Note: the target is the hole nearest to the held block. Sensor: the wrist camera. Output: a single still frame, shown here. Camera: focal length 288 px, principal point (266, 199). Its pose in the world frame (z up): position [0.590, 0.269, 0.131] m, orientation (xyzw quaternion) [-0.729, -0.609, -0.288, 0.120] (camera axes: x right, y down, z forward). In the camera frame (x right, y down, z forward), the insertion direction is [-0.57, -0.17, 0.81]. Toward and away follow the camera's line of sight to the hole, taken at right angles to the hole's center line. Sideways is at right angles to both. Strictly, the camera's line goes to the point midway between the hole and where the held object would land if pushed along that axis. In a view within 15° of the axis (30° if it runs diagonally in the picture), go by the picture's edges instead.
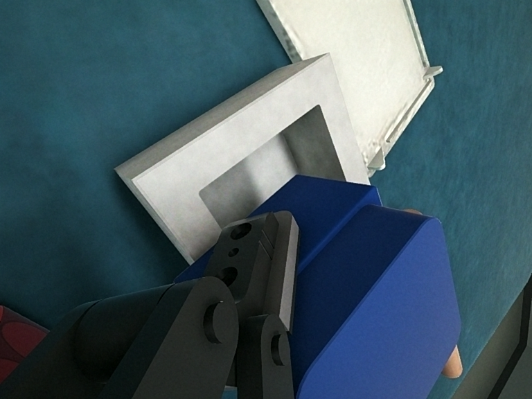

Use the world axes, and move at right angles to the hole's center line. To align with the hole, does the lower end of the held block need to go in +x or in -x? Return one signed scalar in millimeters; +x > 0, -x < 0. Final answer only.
-27
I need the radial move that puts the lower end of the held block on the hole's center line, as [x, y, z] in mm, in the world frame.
[-26.7, 14.9, 0.0]
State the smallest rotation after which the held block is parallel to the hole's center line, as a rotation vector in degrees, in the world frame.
[0, 1, 0]
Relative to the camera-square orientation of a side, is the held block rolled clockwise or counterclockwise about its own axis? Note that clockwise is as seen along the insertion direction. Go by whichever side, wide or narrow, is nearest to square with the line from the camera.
Clockwise
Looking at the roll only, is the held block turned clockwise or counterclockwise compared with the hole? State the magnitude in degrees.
0 degrees
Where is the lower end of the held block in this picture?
(275, 276)
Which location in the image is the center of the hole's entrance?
(295, 208)
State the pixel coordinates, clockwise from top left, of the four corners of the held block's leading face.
(171, 280), (297, 172), (343, 273), (255, 375)
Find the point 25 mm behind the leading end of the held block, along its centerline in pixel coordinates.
(317, 302)
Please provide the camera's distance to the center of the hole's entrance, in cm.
12.6 cm
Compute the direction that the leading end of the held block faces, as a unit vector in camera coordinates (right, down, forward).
[-0.57, -0.16, 0.81]
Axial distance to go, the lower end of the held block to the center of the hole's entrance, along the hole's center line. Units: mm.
2 mm
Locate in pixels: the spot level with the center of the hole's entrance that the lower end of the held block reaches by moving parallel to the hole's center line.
(273, 274)
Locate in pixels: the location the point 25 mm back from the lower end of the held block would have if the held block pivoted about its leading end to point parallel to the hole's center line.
(317, 303)
